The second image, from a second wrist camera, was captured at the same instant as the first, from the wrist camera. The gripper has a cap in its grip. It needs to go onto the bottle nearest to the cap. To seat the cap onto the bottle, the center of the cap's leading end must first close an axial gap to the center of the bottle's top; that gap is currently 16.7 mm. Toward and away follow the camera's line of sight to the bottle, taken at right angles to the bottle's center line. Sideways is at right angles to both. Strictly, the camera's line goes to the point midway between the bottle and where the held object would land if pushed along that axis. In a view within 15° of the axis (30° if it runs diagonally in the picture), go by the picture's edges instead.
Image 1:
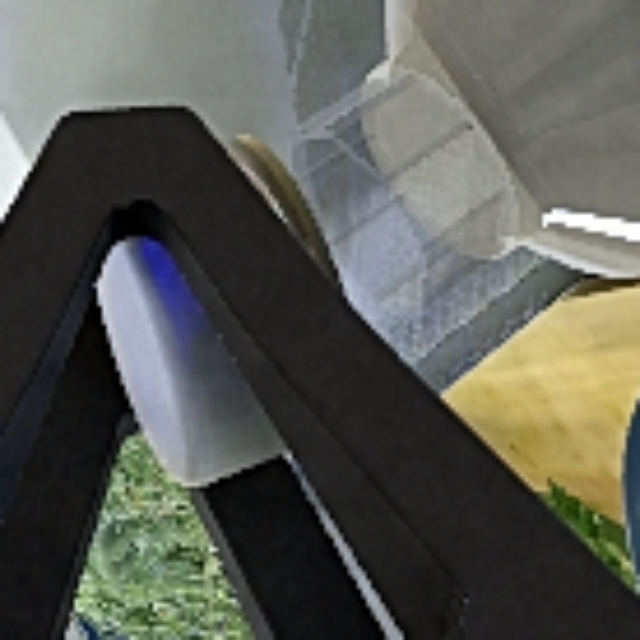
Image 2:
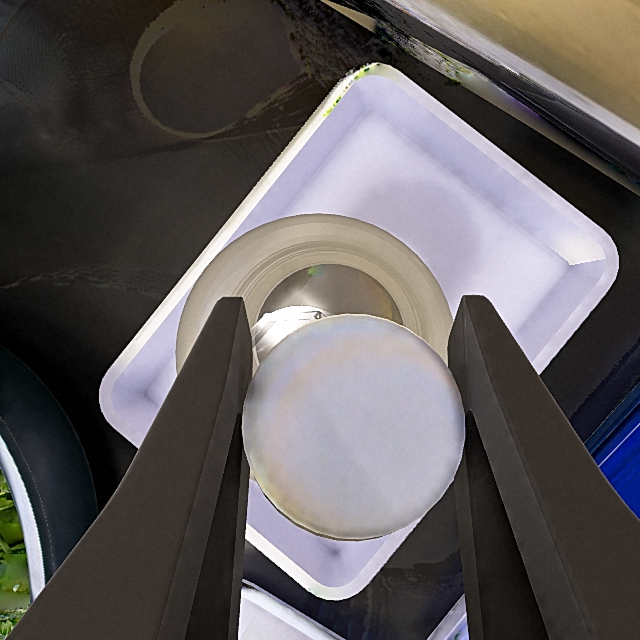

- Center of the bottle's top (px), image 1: [351, 218]
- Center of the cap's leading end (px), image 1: [290, 285]
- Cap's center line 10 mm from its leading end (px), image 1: [205, 315]
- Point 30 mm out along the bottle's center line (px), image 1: [153, 353]
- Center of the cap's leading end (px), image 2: [349, 431]
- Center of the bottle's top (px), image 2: [295, 376]
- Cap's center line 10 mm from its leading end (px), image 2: [351, 425]
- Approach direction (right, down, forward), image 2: [0.04, 0.01, 1.00]
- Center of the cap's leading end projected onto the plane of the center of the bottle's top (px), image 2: [348, 415]
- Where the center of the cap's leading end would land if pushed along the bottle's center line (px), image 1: [402, 207]
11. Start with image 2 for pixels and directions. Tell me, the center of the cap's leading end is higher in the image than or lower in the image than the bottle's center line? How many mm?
7.3 mm lower
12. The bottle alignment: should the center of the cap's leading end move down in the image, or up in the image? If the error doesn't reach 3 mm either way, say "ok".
Up
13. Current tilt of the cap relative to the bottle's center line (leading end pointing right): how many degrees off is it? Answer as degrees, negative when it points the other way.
-1
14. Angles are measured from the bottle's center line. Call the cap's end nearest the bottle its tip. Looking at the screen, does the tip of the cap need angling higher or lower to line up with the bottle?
Higher
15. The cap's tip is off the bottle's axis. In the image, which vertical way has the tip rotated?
Down
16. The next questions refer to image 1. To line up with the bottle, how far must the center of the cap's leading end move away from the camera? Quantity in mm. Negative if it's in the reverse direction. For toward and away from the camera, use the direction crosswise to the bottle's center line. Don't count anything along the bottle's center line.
12.2
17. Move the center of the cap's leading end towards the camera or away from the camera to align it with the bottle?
Away
